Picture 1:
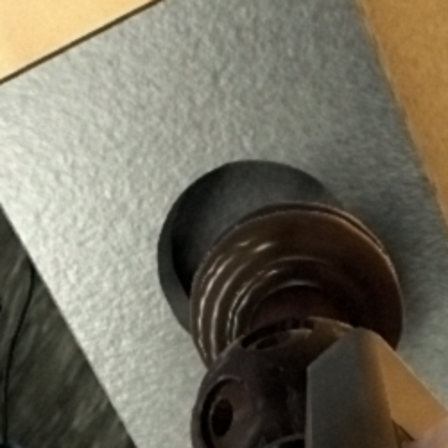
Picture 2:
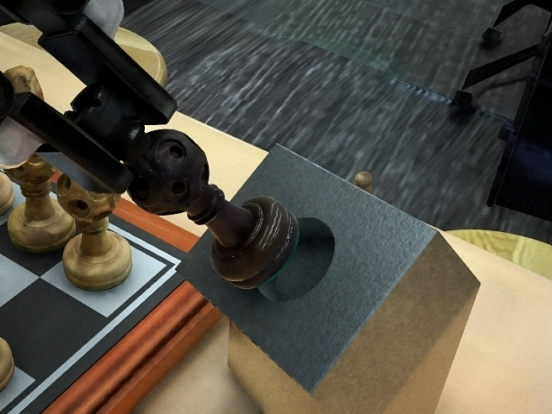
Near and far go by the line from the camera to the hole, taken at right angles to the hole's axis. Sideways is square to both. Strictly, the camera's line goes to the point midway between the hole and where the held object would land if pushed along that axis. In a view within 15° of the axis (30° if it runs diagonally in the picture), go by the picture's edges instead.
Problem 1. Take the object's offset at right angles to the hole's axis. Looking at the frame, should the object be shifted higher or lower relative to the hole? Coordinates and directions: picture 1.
Higher
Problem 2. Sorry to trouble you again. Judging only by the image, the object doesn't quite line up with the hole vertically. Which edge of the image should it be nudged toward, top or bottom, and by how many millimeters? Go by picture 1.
Top, 3.7 mm
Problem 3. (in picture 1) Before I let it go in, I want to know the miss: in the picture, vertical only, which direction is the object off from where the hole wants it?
Down
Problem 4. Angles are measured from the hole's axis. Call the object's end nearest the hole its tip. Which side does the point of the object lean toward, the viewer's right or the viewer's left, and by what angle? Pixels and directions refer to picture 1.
The viewer's left, 5°
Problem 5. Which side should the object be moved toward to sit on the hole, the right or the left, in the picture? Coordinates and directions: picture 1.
left
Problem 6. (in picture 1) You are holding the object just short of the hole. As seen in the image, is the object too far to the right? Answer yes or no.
Yes
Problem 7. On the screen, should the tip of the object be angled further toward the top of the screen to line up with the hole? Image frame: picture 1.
No
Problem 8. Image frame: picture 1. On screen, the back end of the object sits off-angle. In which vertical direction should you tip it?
Up
